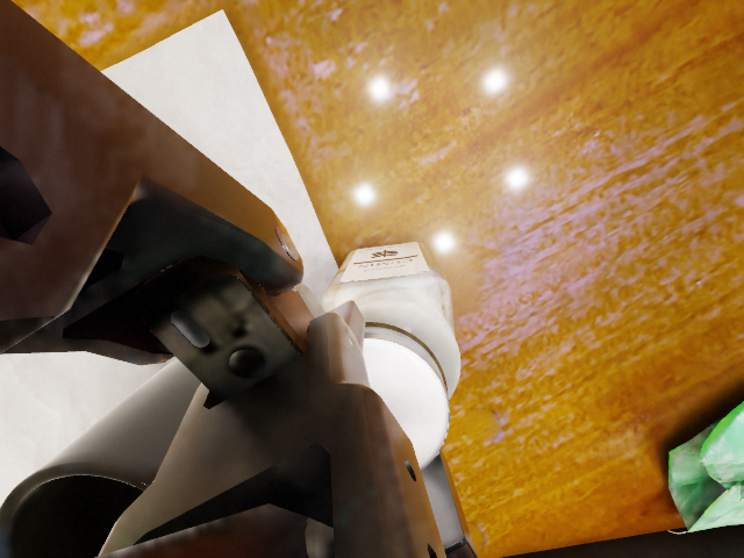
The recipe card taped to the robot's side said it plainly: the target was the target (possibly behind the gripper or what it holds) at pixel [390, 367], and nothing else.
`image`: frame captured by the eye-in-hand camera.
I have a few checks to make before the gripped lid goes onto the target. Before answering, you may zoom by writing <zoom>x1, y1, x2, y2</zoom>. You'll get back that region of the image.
<zoom>280, 260, 560, 540</zoom>
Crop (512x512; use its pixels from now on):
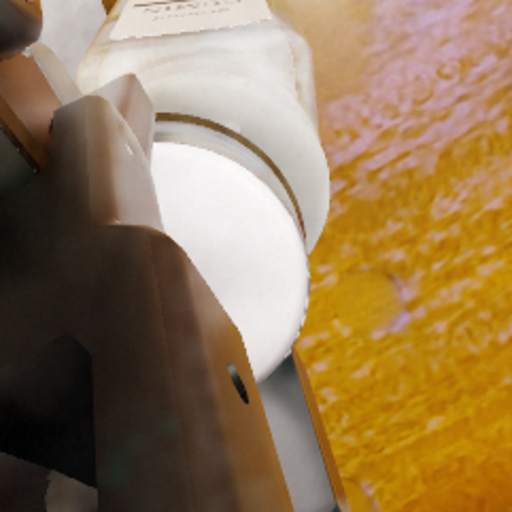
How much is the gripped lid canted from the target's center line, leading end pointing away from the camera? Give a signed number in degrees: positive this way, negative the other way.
5
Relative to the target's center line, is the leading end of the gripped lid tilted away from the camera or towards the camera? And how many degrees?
5° away
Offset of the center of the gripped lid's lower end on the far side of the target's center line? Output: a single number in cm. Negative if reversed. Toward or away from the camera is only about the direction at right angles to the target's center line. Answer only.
0.79
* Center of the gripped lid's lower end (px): (164, 247)
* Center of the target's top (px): (201, 196)
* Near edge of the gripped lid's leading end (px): (172, 111)
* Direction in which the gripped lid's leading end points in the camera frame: [0.04, -0.15, 0.99]
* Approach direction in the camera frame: [0.05, -0.23, 0.97]
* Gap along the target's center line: 0.24 cm
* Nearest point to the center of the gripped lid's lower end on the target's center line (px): (201, 203)
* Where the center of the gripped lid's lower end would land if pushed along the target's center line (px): (165, 239)
